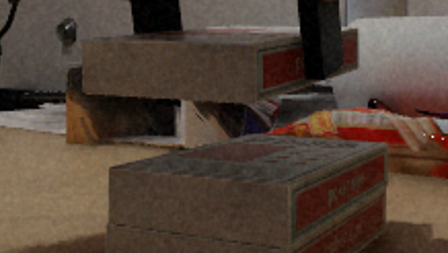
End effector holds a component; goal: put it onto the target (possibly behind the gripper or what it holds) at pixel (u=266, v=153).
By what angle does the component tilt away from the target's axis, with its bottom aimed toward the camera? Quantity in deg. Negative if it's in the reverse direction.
-5
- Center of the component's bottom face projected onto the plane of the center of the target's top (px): (237, 149)
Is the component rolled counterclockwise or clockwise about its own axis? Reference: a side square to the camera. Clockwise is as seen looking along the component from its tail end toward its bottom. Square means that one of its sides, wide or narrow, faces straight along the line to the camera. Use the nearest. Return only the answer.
Clockwise
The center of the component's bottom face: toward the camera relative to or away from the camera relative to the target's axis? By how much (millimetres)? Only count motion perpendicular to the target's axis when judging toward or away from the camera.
Hard to tell from this view: probably between 3 mm toward and 16 mm away. I'd look again from closer, or from another side.
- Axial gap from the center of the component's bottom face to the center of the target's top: 26 mm
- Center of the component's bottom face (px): (238, 80)
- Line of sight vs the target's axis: 81°
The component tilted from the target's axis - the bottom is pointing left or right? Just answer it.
Right
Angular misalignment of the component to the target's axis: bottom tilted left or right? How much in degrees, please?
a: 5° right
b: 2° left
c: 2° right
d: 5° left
c
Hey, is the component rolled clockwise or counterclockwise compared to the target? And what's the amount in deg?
Counterclockwise, 1°
